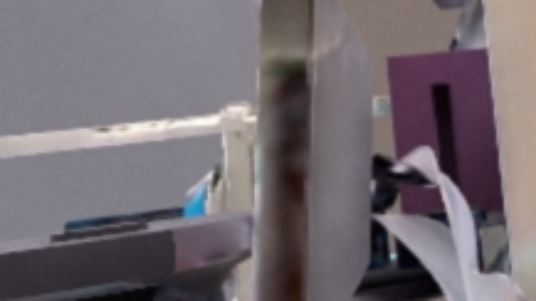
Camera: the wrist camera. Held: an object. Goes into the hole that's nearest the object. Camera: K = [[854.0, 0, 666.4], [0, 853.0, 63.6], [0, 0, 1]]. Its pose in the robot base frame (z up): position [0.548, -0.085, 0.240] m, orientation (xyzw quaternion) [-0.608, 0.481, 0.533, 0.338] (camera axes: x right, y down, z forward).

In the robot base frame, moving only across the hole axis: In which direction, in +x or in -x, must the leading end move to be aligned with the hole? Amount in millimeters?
+x, 3.9 mm

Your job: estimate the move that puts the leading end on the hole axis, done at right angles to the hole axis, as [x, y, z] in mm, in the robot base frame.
[3.9, 1.8, -19.8]

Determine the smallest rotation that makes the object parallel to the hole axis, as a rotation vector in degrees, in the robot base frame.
[-4, -2, 1]

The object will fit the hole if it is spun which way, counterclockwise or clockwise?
counterclockwise

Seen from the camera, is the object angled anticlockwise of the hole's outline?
No

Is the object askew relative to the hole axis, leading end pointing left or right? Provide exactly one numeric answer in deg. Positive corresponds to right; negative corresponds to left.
-4

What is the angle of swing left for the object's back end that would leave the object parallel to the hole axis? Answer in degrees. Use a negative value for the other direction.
4

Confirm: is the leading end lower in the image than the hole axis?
yes

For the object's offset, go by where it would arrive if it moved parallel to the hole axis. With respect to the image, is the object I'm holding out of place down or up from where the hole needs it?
down

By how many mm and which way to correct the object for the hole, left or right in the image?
19.1 mm right

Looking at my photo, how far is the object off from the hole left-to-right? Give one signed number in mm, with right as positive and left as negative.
-19.1 mm

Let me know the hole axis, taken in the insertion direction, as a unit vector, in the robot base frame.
[-0.41, 0.91, 0.00]

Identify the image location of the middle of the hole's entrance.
(445, 148)

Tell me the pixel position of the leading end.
(359, 160)

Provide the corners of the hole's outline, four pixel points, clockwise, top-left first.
(430, 83), (448, 81), (461, 213), (442, 215)

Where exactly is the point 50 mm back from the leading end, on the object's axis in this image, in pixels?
(346, 162)

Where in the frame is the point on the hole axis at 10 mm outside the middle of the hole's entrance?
(444, 148)

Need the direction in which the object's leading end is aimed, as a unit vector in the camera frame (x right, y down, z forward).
[-0.27, 0.10, 0.96]

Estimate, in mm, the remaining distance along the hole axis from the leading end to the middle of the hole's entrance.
Hard to tell when looking along the axis: roughly 157 to 210 mm. A look from the side would help.

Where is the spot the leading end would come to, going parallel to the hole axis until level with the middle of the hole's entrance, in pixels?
(411, 159)

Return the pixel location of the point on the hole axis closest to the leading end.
(414, 142)
